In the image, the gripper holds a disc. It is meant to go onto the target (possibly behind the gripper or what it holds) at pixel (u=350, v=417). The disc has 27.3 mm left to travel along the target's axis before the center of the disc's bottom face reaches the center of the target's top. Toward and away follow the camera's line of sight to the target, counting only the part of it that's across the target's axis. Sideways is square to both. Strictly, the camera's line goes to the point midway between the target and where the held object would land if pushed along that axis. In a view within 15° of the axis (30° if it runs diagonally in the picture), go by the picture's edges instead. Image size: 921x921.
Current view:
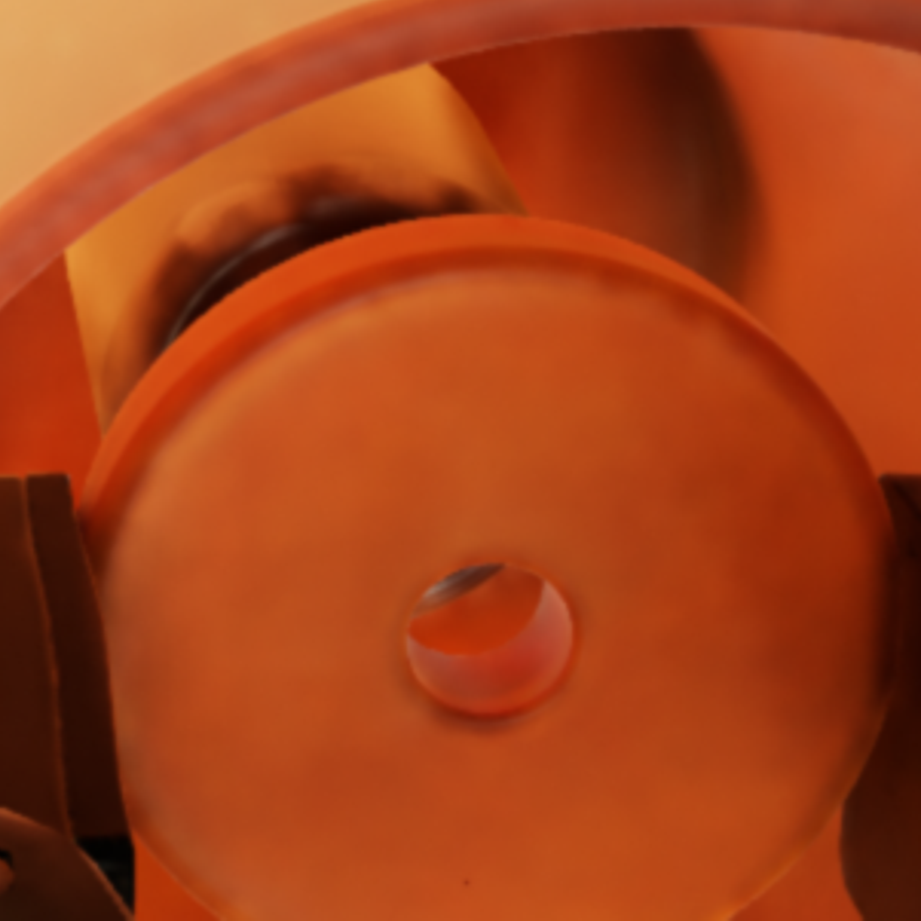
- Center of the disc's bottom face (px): (461, 577)
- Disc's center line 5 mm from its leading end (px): (482, 620)
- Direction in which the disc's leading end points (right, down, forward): [-0.04, -0.25, 0.97]
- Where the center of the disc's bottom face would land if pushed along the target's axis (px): (370, 367)
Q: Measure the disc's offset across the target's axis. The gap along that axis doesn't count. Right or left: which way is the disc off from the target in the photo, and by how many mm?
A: Right, 2.0 mm
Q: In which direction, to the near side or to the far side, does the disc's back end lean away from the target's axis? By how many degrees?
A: Near side, 1 degree
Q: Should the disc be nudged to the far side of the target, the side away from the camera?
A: Yes
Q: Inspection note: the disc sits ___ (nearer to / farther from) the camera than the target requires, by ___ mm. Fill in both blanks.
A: Nearer to, 2.3 mm
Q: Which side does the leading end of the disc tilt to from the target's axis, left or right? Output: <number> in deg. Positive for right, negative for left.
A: -1
